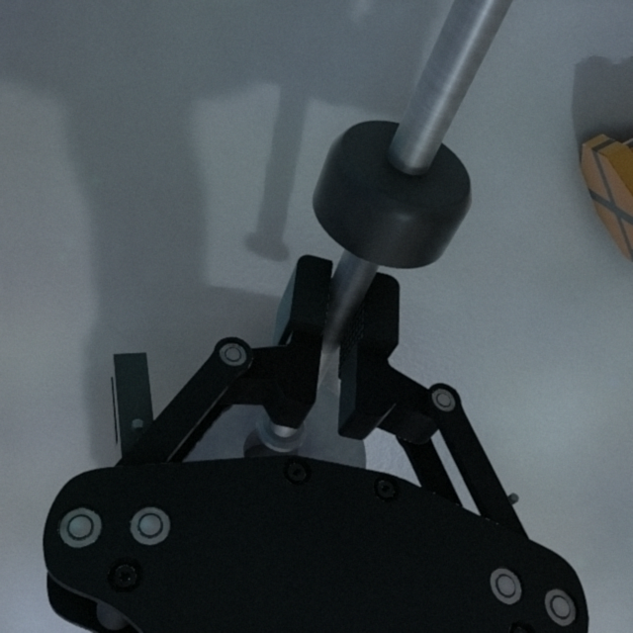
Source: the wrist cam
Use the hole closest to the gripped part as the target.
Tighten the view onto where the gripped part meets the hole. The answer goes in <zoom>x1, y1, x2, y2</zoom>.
<zoom>210, 390, 310, 490</zoom>
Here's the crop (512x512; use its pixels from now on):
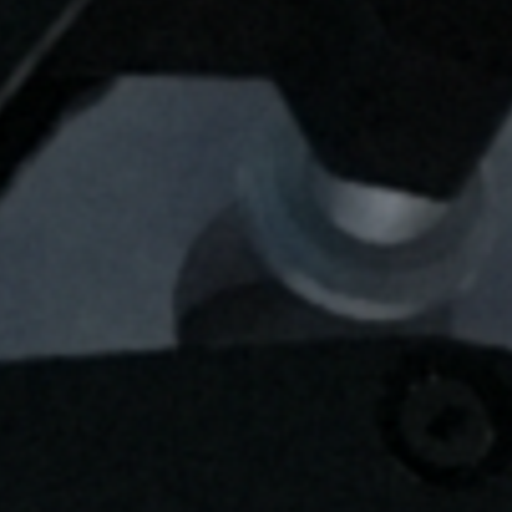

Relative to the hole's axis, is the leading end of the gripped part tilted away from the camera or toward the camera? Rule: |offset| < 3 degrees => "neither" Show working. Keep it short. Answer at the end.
If it were straight, the gripped part would be seen about 26° from end-on
It's seen about 35° from end-on
Its tail end leans 35 - 26 = 9° away from the camera, so its leading end points toward the camera
Answer: toward

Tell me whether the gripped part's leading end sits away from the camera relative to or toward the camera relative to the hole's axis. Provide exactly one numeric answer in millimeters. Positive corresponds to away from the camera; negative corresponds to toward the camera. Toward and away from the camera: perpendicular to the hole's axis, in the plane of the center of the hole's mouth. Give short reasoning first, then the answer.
Leading end at [359, 215], hole at [314, 313]
Gap along the axis ≈ 12.2 mm
Pushed straight in, it lands at [324, 304]
Its miss has a component of 13.0 px away from the camera
Scale that way ≈ 16.49 px/mm
Offset = 13.0 / 16.49 = 0.8 mm
Answer: 0.8
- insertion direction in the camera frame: [-0.21, 0.54, 0.81]
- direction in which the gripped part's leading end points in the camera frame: [-0.28, 0.64, 0.71]
